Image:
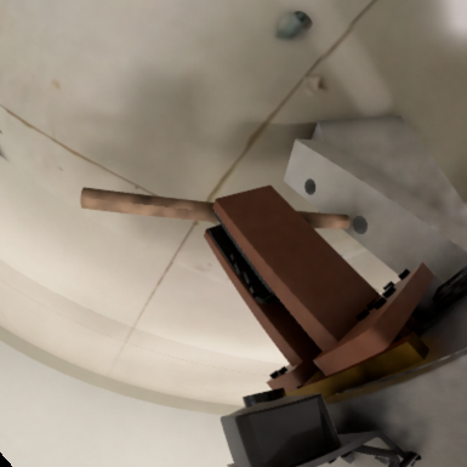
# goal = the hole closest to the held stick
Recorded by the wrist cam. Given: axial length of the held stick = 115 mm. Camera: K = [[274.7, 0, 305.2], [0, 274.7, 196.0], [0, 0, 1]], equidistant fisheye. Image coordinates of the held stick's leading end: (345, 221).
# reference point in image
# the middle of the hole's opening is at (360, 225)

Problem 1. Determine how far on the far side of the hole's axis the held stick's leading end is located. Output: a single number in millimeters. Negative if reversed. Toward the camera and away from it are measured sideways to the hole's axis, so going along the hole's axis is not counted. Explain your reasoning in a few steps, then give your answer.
Leading end at (345, 221), hole at (360, 225)
Gap along the axis ≈ 2.8 mm
Pushed straight in, it lands at (349, 220)
Its miss has a component of 9.5 px farther from the camera
Scale that way ≈ 1.58 px/mm
Offset = 9.5 / 1.58 = 6.0 mm
So: 6.0

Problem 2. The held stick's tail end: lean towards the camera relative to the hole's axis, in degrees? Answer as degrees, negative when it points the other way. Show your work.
If it were straight, the held stick would be seen about 41° from end-on
It's seen about 50° from end-on
Its tail end leans 50 - 41 = 9° farther from the camera, so its leading end points closer to the camera
So: -9
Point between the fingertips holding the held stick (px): (238, 212)
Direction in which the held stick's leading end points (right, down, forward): [0.85, 0.10, 0.52]
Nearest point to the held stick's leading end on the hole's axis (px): (356, 225)
